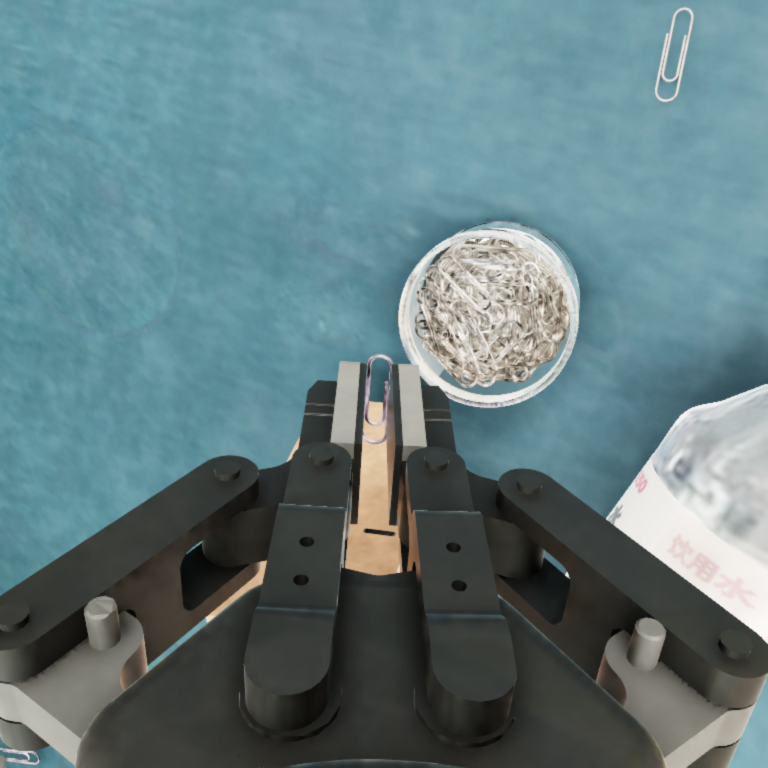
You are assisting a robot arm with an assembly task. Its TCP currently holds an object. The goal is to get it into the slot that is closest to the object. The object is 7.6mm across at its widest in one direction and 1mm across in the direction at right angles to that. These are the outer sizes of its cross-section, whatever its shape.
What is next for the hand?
Swing the object's rear end 6 degrees left and 5 degrees to the far side, pivoting on its leading end. Turn it 5 degrees clockwise, as seen from its rear end. Shift the object 3 mm to the near side. Then push it straight in.

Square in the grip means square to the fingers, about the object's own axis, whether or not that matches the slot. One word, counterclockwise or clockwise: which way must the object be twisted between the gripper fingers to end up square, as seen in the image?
counterclockwise

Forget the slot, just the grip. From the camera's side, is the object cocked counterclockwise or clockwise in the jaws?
clockwise
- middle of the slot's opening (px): (379,532)
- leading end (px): (373,443)
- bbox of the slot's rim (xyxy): [364, 528, 393, 535]
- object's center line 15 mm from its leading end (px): (376,398)
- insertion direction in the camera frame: [0.04, 0.84, 0.54]
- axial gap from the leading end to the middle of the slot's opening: 29 mm
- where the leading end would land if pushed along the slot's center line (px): (378,524)
